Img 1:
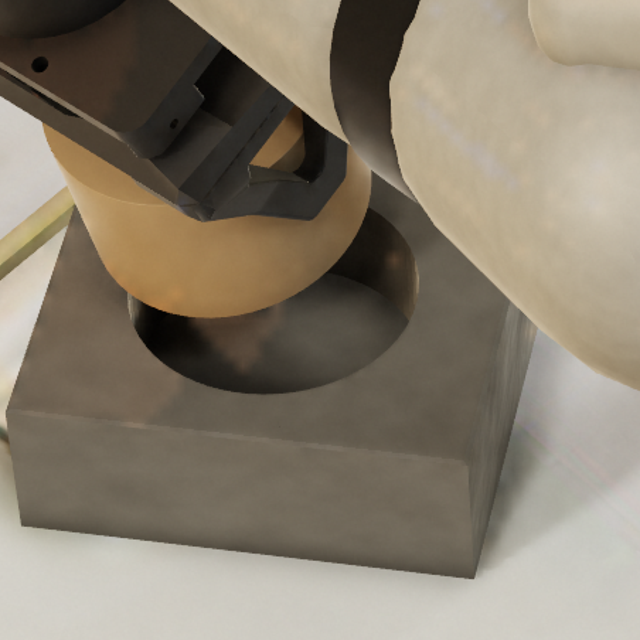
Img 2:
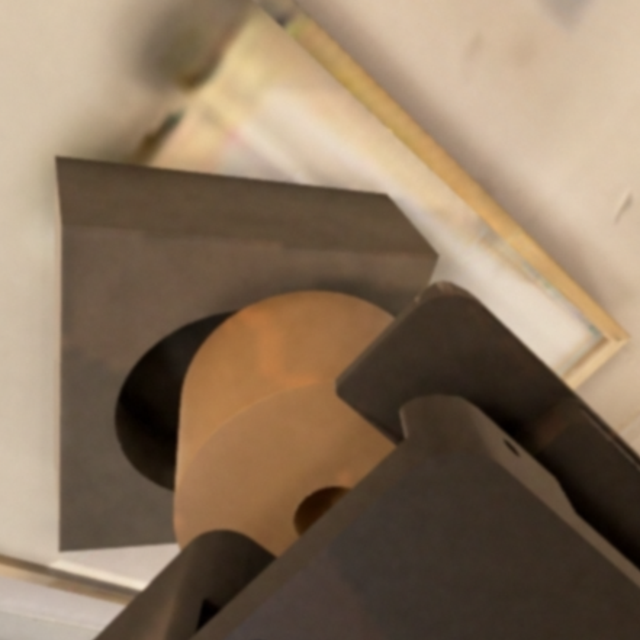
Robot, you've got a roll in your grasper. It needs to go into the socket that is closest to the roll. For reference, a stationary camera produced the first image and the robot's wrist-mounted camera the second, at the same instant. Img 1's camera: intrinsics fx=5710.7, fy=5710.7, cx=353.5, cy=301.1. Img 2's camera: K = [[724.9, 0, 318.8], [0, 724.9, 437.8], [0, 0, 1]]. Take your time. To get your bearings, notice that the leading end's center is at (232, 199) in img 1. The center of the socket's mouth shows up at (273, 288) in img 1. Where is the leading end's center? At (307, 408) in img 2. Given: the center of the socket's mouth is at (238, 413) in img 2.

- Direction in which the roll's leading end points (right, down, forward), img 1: [0.22, 0.55, 0.81]
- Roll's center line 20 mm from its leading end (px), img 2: (316, 448)
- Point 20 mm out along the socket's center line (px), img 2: (253, 459)
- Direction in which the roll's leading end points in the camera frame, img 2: [-0.13, -0.54, 0.83]
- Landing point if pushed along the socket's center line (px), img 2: (295, 379)
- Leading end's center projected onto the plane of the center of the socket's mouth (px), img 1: (235, 239)
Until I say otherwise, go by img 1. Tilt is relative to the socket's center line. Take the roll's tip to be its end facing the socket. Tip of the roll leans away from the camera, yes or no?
Yes
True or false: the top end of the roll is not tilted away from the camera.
True
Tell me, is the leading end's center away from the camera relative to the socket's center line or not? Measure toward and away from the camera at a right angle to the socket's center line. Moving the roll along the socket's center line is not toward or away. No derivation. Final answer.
Yes
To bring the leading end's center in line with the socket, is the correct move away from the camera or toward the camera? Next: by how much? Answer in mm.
Toward, 18 mm
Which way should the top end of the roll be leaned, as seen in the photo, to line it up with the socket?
Right
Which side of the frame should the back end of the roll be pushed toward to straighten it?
Right
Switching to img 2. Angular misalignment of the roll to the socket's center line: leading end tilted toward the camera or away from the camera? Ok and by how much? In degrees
Away, 12°
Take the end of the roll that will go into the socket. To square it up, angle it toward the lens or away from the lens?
Toward the lens
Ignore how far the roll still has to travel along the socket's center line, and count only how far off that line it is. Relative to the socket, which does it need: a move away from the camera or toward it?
away
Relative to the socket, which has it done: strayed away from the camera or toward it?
toward
